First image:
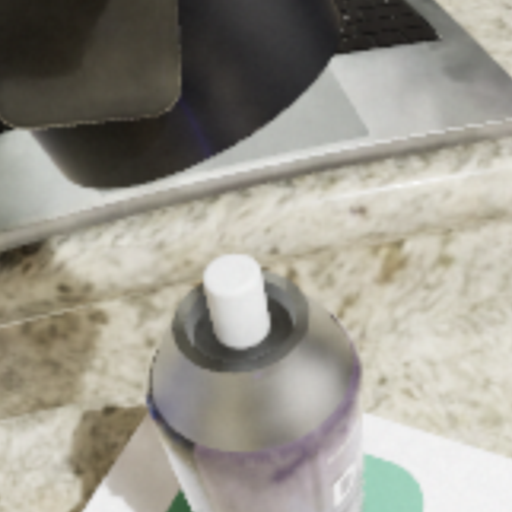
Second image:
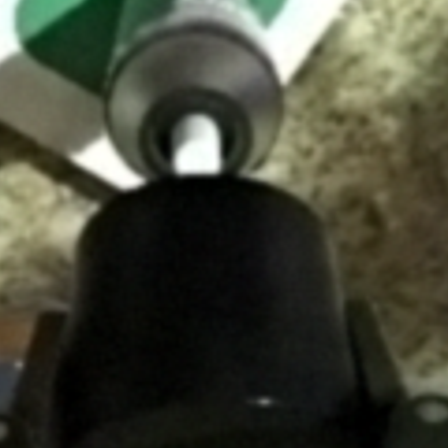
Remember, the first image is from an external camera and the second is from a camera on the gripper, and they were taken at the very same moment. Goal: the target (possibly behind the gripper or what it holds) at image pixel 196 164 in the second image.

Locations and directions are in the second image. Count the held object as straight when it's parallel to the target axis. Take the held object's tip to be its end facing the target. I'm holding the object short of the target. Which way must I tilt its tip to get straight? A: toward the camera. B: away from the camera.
B
